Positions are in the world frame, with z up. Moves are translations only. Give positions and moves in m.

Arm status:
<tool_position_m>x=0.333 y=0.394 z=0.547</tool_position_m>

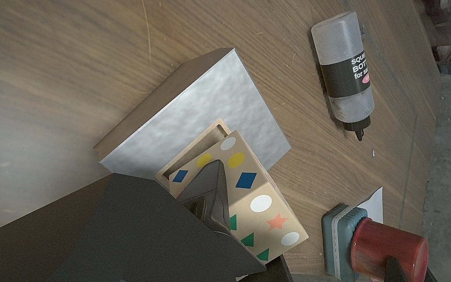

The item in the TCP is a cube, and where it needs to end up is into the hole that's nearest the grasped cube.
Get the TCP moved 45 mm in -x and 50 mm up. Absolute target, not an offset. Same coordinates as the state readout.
x=0.288 y=0.394 z=0.597
